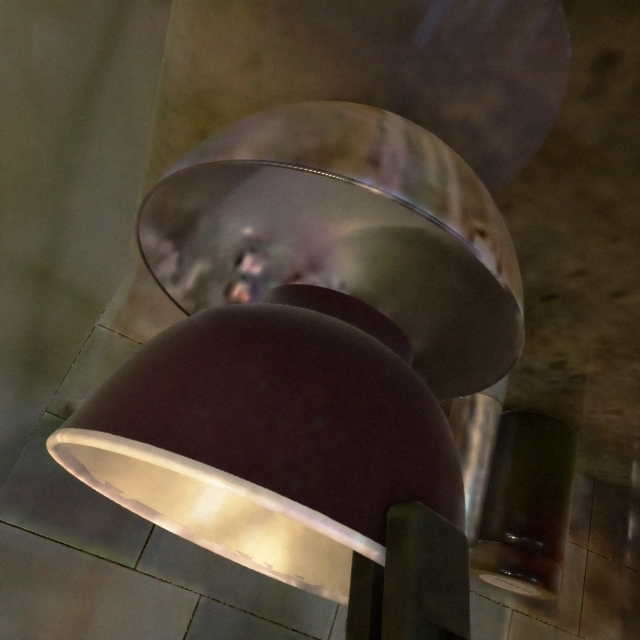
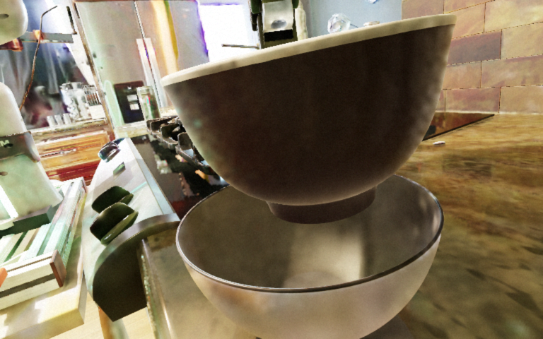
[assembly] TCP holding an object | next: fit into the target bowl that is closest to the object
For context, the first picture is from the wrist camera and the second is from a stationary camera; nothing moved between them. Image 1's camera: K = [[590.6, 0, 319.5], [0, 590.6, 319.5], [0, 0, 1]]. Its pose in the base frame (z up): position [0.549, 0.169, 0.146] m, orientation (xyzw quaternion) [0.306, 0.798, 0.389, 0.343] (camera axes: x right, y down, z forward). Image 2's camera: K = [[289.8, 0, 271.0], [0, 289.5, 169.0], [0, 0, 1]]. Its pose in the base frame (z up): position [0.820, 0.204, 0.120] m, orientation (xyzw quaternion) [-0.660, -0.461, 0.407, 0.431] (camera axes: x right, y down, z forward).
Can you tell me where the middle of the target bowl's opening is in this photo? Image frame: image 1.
x=319, y=310
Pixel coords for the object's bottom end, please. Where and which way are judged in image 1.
x=334, y=335
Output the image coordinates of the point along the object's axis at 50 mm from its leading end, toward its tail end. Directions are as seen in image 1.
x=272, y=481
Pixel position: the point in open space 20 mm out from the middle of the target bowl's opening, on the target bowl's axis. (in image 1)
x=298, y=366
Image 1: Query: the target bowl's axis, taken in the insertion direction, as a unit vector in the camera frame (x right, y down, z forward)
[0.31, -0.83, 0.46]
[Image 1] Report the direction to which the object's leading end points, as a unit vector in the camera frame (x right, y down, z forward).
[0.35, -0.80, 0.48]
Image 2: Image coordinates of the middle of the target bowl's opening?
x=301, y=204
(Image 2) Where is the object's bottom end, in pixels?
x=320, y=196
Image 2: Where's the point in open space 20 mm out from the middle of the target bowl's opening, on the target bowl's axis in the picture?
x=296, y=166
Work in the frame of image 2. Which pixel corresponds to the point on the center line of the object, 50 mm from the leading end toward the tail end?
x=304, y=94
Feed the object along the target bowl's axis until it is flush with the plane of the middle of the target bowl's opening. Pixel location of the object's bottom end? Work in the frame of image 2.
x=321, y=202
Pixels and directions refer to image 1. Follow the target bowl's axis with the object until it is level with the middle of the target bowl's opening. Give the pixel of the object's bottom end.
x=337, y=327
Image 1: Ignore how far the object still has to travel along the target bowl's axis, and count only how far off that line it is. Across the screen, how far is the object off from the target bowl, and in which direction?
7.1 mm to the right
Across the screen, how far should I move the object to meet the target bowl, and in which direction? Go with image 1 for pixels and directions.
7.1 mm to the left
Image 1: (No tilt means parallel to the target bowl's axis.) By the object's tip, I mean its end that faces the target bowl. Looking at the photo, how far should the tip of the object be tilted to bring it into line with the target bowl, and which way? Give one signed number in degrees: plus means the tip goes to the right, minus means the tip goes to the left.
-3°
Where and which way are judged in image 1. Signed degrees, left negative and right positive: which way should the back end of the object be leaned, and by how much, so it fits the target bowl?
+3°
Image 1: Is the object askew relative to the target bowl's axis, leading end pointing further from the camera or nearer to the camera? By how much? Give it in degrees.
Further, 1 deg
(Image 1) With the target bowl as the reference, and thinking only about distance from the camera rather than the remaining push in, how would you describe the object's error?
Further from the camera than the target
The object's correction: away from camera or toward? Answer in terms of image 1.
Toward the camera.
